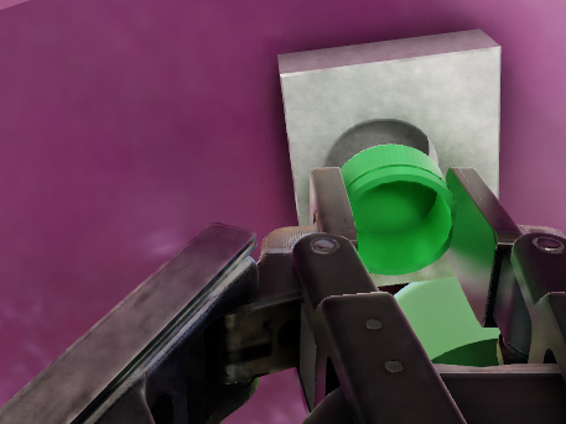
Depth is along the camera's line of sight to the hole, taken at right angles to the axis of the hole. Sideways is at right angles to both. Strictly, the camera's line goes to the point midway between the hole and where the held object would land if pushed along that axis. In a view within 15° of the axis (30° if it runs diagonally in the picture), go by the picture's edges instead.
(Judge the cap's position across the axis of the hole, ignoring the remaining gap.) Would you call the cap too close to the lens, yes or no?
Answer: No
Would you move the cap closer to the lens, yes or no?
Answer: Yes
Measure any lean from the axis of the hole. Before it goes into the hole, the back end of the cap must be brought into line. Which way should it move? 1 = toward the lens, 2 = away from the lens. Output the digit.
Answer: 1
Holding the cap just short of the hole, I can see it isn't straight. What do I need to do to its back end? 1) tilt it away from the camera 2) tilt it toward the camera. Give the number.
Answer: 2
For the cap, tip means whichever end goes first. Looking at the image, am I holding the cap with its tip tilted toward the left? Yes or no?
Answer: No
